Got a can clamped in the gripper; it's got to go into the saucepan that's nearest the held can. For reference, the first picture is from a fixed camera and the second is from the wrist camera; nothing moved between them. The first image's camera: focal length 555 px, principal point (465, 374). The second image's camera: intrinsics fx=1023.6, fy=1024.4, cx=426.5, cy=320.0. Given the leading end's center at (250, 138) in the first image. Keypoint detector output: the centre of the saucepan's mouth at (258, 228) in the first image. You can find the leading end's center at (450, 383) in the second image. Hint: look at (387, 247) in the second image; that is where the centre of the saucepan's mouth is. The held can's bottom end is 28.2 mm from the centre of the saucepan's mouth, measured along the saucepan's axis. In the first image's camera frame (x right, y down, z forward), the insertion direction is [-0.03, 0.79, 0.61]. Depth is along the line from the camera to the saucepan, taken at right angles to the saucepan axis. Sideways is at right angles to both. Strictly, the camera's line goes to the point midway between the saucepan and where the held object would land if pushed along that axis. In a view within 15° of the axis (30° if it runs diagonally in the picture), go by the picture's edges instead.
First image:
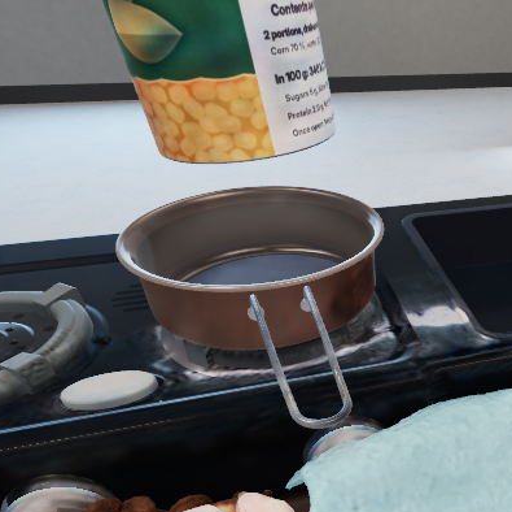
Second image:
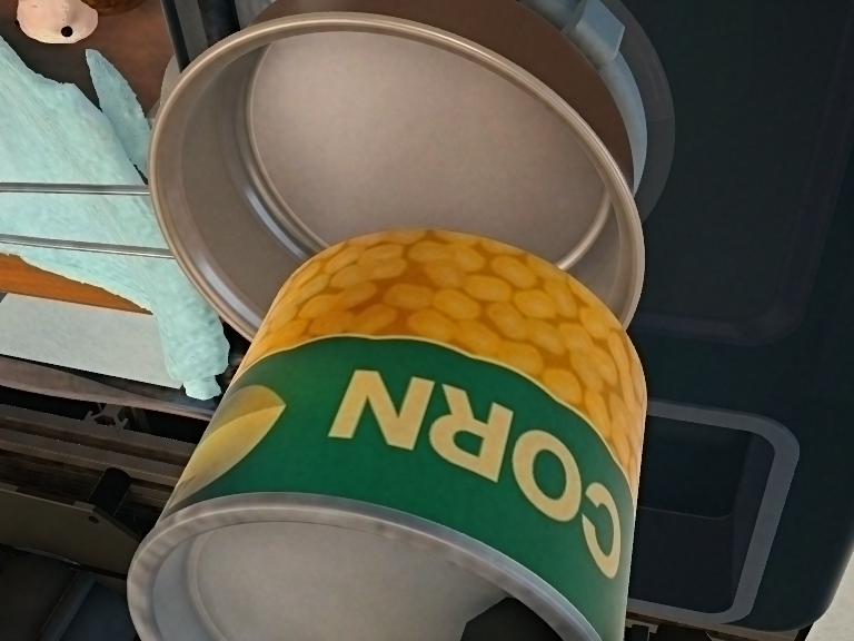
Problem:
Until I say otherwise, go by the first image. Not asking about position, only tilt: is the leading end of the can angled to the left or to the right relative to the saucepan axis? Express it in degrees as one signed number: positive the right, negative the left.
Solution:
4
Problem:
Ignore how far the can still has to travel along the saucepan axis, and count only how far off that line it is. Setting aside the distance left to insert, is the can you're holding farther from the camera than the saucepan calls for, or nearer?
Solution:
Farther
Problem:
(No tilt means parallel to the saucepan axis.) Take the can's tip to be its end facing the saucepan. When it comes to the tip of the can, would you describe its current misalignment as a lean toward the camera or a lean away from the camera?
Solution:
Toward
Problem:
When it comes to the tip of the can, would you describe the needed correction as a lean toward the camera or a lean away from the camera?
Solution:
Away
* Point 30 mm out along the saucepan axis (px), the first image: (242, 148)
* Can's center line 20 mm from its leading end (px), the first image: (235, 80)
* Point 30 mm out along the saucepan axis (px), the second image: (338, 360)
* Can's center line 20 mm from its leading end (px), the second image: (423, 471)
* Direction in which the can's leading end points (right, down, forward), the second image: [0.23, -0.65, 0.73]
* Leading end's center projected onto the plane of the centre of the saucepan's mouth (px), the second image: (486, 274)
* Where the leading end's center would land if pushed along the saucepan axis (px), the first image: (264, 209)
